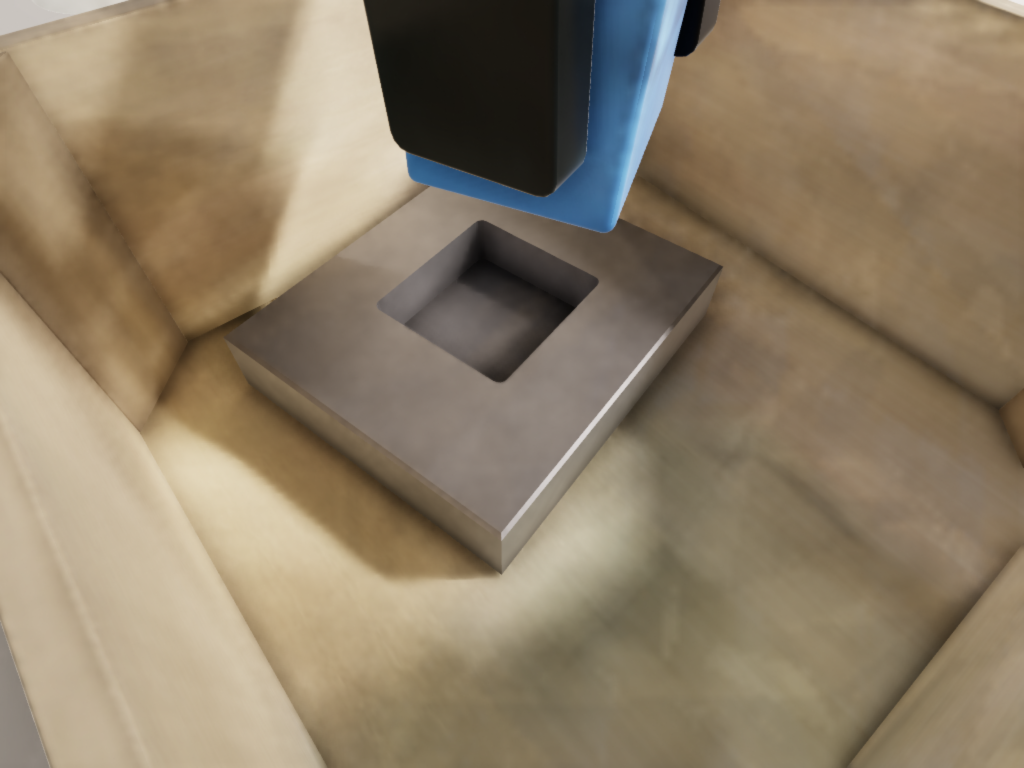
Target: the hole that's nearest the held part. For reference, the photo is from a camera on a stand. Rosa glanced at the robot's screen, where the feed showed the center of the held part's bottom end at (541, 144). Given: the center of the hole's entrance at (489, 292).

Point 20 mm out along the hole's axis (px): (487, 200)
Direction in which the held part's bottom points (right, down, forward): [-0.03, 0.55, 0.83]
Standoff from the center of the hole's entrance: 31 mm
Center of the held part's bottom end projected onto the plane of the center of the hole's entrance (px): (533, 299)
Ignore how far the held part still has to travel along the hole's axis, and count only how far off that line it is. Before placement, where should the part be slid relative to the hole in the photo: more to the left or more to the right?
It should be slid more to the left.
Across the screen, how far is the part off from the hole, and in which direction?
8 mm to the right
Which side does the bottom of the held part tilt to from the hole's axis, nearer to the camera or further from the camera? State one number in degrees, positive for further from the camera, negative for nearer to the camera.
3
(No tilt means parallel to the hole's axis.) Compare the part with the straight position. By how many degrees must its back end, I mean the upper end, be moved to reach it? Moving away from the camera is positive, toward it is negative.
+3°
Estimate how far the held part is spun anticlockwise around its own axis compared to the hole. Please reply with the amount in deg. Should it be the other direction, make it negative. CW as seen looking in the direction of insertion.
17
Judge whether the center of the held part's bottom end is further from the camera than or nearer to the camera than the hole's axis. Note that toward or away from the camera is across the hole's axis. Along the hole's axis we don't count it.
Nearer
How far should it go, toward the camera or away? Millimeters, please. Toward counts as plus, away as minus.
-2 mm
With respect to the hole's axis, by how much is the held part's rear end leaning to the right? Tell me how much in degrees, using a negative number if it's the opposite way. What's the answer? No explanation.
1
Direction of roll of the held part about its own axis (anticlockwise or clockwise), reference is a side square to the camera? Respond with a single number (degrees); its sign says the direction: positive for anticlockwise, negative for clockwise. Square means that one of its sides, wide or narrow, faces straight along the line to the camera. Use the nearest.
-15
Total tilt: 3°
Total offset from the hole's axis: 8 mm
